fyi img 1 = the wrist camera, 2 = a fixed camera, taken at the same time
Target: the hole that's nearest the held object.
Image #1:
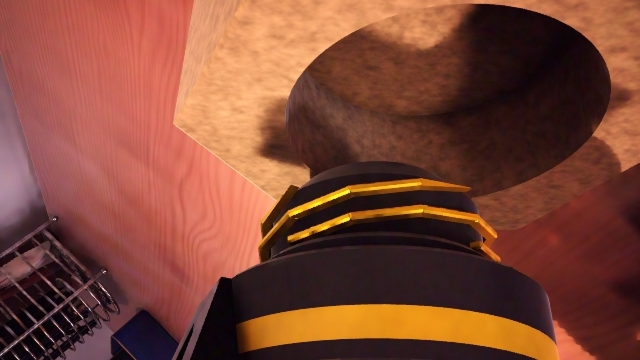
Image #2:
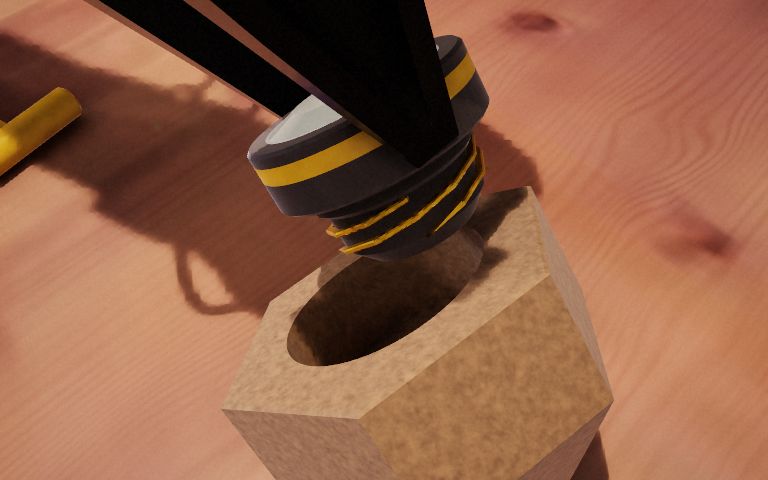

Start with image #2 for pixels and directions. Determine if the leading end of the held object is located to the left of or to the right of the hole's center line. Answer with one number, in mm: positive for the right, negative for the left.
15.7

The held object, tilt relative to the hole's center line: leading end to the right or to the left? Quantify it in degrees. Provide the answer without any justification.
Left, 1°

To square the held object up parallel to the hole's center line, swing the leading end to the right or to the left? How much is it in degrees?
Right, 1°
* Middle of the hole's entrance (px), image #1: (441, 124)
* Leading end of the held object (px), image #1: (374, 202)
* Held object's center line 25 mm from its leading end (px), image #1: (377, 342)
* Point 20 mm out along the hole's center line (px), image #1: (454, 231)
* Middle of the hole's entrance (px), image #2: (382, 289)
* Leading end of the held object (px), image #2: (423, 227)
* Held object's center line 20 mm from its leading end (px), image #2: (382, 152)
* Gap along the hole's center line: 8.5 mm
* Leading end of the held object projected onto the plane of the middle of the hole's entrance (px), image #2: (439, 256)
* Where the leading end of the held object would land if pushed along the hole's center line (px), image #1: (372, 161)

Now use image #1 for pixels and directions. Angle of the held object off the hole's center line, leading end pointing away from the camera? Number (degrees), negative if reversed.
-1
